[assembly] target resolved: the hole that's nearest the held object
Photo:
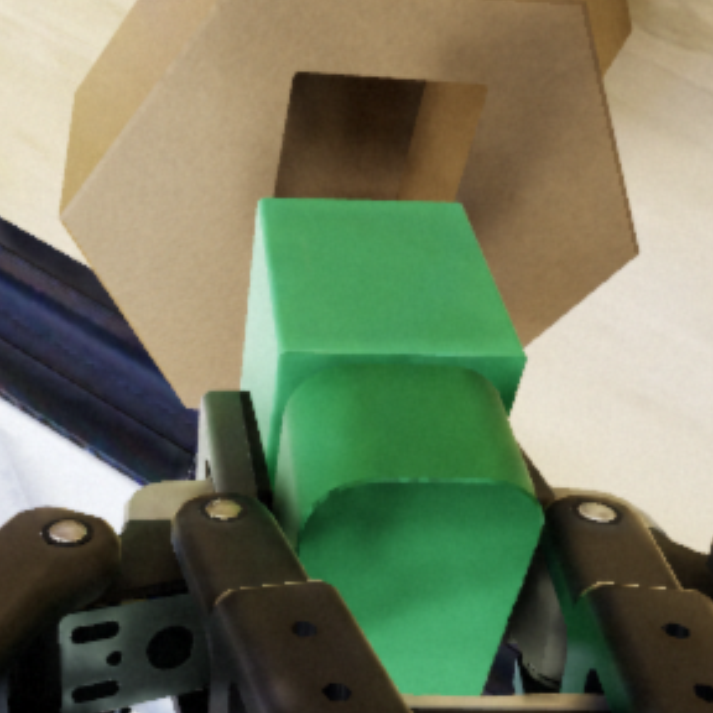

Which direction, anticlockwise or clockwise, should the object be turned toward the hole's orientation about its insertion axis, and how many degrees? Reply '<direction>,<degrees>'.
clockwise,2

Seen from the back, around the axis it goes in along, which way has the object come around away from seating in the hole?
Counterclockwise

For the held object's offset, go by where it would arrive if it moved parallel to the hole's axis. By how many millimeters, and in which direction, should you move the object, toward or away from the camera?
4 mm toward the camera

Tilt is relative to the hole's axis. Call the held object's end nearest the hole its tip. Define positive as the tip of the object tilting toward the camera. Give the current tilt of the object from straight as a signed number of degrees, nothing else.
-4

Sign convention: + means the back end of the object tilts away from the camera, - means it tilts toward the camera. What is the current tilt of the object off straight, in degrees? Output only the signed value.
-4

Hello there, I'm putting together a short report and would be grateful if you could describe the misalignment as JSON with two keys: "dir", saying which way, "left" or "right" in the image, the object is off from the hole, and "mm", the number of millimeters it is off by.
{"dir": "left", "mm": 7}

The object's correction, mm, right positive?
7 mm

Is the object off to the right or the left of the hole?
It's off to the left.
